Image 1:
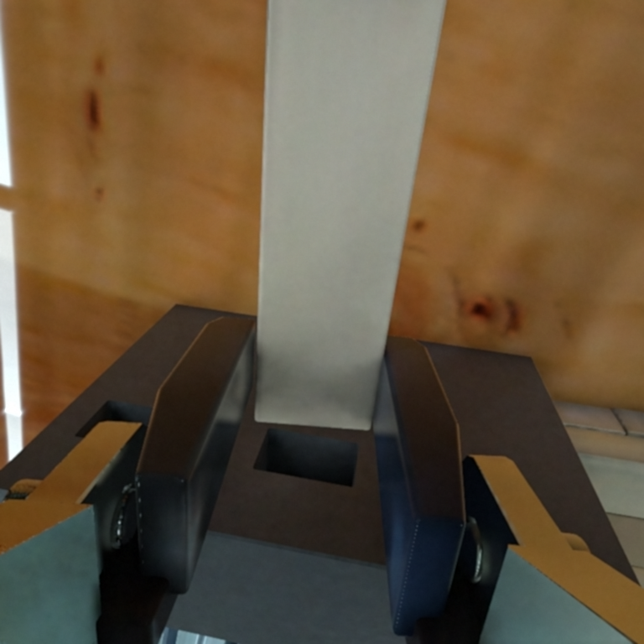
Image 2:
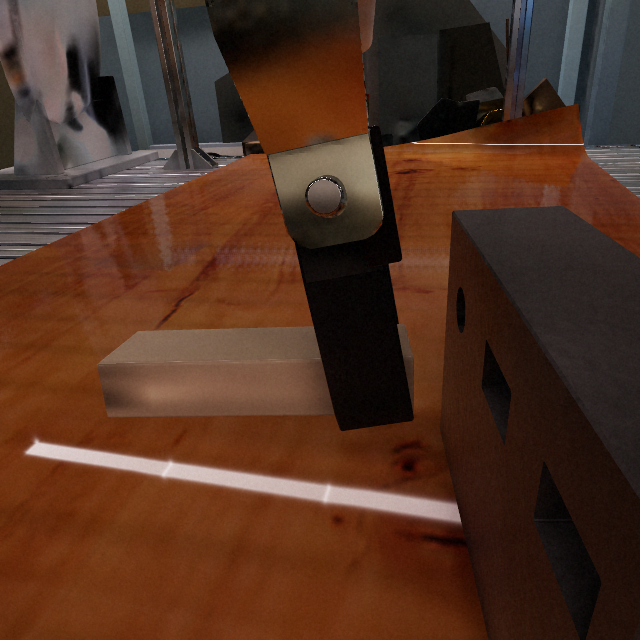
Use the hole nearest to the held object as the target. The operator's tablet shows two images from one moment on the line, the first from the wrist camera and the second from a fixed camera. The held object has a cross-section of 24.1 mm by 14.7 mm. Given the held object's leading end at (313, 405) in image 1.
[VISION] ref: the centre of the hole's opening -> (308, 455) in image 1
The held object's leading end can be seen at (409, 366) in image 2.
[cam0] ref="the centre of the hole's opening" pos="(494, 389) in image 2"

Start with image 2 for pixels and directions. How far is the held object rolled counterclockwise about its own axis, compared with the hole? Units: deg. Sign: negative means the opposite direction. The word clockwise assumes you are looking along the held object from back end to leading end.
8

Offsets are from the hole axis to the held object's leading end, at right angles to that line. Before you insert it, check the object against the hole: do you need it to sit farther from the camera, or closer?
Farther

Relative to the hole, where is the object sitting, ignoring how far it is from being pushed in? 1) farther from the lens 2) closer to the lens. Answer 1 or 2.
2
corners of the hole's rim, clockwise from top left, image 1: (268, 427), (359, 443), (353, 487), (252, 468)
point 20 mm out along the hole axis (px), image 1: (314, 391)
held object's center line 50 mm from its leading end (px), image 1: (337, 170)
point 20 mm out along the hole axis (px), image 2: (414, 390)
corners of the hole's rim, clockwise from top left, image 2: (486, 338), (511, 392), (504, 446), (481, 387)
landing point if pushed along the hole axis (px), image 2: (496, 364)
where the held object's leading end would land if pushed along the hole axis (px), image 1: (306, 476)

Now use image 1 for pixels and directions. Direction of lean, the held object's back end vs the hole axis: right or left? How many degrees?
0 degrees

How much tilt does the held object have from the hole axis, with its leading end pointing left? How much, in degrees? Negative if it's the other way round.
0
